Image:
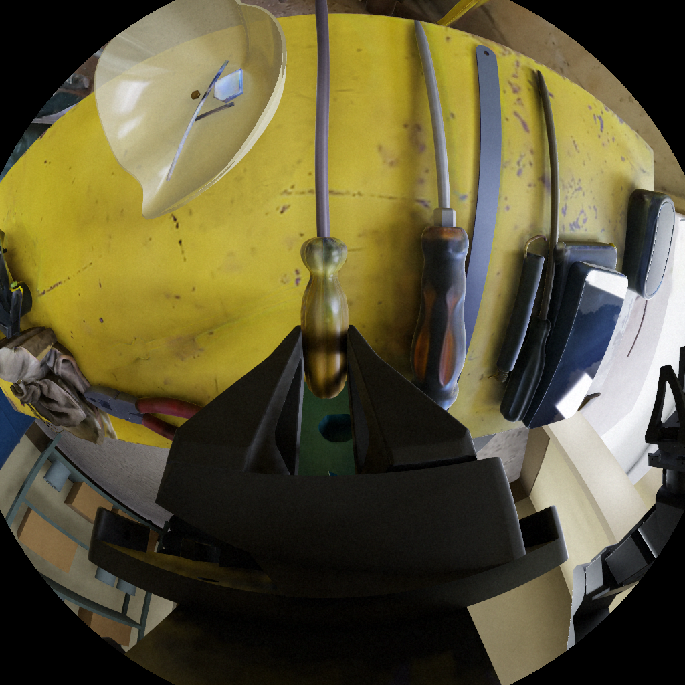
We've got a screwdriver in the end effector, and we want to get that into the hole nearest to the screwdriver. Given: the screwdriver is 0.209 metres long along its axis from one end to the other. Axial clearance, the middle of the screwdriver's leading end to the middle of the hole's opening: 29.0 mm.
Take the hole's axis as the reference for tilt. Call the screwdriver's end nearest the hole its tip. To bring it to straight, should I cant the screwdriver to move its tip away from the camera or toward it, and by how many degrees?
Tip away from the camera, 4°
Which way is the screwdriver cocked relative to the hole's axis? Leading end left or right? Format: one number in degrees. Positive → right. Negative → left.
0
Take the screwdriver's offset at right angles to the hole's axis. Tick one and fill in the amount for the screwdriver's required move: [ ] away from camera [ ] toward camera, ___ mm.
Away from camera, 3.1 mm
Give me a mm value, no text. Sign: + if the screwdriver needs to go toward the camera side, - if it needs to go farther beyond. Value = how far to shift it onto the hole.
-3.1
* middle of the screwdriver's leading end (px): [326, 392]
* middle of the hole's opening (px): [338, 426]
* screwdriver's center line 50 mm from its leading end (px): [322, 291]
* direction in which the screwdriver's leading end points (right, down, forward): [0.01, 0.90, 0.44]
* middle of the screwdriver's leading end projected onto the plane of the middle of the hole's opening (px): [329, 431]
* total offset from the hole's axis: 6.3 mm
